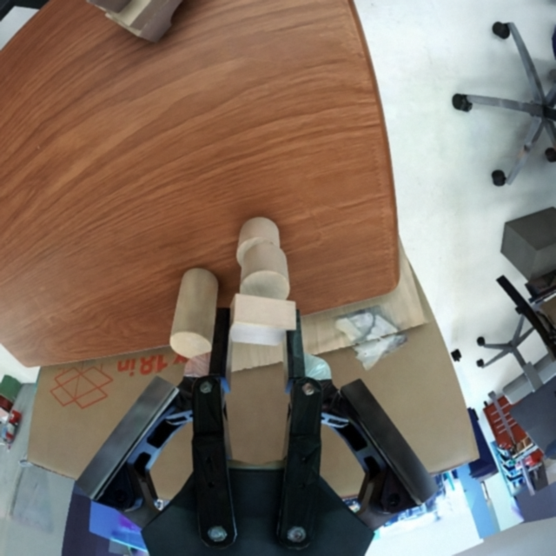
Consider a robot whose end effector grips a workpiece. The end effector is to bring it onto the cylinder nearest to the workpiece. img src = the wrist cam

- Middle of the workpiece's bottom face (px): (258, 308)
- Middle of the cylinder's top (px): (264, 291)
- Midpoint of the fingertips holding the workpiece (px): (258, 318)
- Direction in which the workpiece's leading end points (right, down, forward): [-0.01, -0.87, 0.50]
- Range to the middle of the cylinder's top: 15.9 cm
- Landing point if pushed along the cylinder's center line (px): (259, 286)
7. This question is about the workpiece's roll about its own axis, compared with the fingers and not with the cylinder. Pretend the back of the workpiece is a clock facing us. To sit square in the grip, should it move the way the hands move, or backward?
It should move backward, 15°.
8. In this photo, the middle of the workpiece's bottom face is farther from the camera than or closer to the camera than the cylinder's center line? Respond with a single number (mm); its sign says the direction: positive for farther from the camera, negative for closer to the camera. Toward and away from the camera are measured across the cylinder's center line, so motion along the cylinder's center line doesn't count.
-4
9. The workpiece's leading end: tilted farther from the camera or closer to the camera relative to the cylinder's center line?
Closer
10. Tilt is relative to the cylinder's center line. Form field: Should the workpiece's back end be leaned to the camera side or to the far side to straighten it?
The back end should be leaned 23° to the camera side.
